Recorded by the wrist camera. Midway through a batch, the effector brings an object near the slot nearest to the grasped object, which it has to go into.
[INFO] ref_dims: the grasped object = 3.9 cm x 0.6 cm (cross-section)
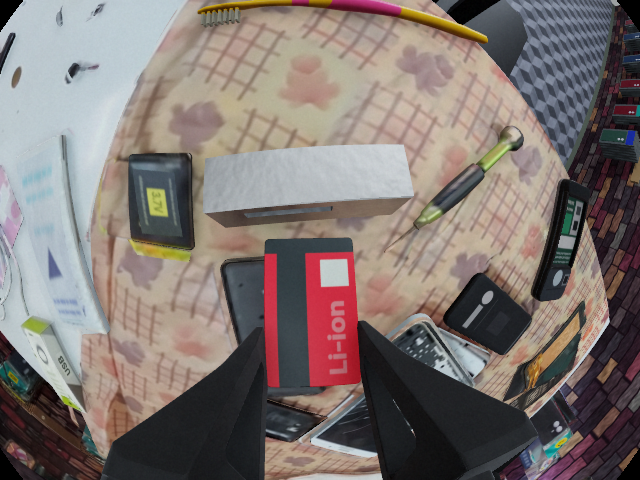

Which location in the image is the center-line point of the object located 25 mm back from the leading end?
[310, 295]
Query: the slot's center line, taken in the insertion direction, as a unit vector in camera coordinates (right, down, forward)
[-0.09, -0.98, 0.15]
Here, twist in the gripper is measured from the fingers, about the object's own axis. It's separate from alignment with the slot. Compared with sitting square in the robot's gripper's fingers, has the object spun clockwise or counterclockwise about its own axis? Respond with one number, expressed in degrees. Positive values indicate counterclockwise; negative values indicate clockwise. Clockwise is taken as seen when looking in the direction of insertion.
-1
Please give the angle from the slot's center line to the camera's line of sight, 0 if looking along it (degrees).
75
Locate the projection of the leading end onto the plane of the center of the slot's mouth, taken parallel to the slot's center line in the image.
[306, 210]
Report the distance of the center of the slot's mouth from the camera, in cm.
12.1 cm
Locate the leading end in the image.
[308, 240]
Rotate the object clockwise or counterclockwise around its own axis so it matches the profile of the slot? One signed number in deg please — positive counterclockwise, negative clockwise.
1
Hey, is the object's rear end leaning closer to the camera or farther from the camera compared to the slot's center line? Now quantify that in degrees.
10° closer
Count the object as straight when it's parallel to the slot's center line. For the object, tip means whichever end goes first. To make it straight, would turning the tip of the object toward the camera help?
Yes
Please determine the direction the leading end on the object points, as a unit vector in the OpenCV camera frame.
[-0.04, -0.95, 0.32]
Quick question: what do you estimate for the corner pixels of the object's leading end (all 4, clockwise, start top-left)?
[264, 238], [352, 237], [349, 241], [266, 243]
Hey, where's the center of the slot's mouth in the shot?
[288, 211]
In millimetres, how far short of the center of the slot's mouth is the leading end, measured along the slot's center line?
13.8 mm
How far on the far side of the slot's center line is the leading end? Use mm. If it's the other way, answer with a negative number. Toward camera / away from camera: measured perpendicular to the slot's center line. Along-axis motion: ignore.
0.1
